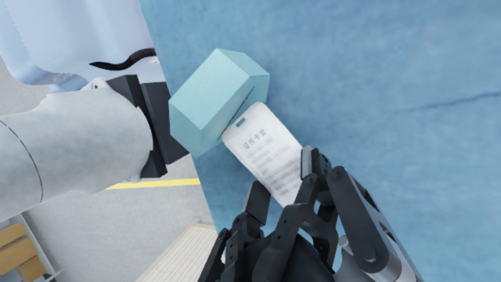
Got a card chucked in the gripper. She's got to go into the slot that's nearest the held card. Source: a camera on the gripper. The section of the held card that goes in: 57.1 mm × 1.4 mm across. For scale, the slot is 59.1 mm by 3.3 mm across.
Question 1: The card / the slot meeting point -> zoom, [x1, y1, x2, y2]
[190, 50, 340, 200]
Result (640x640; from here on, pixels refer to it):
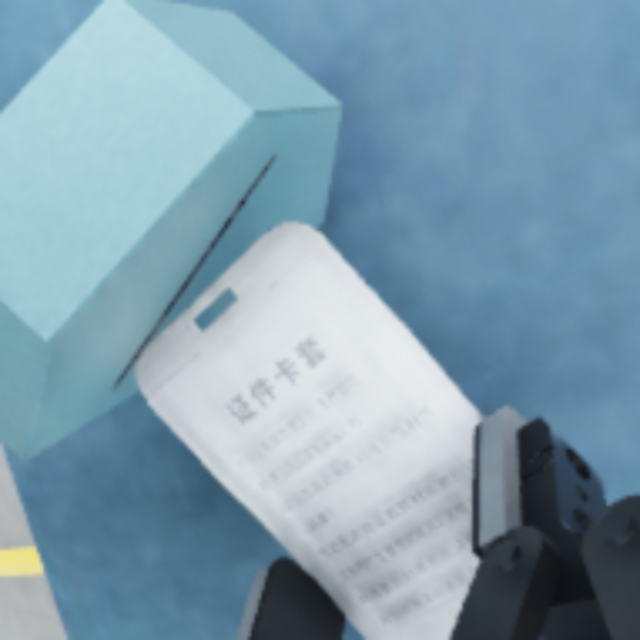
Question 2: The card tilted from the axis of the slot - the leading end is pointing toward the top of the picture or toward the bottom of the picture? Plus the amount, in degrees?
up, 6°
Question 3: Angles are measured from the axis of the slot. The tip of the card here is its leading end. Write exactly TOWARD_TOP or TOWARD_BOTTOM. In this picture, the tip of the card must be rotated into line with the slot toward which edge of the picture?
TOWARD_BOTTOM
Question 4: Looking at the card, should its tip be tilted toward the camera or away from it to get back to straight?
away
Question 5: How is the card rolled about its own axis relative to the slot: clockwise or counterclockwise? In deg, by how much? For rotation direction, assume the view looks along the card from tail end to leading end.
counterclockwise, 4°
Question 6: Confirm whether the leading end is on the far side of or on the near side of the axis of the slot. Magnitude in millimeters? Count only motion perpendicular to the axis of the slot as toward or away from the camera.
Hard to tell from this view: probably between 2.0 mm to the near side and 11.0 mm to the far side. I'd look again from closer, or from another side.
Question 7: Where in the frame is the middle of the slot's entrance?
[186, 283]
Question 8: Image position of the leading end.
[200, 294]
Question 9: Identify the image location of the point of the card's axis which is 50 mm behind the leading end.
[363, 472]
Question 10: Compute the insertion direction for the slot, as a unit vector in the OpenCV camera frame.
[-0.75, -0.66, 0.09]
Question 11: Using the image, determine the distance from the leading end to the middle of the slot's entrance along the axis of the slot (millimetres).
3.8 mm
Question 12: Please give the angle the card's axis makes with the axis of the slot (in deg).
11°
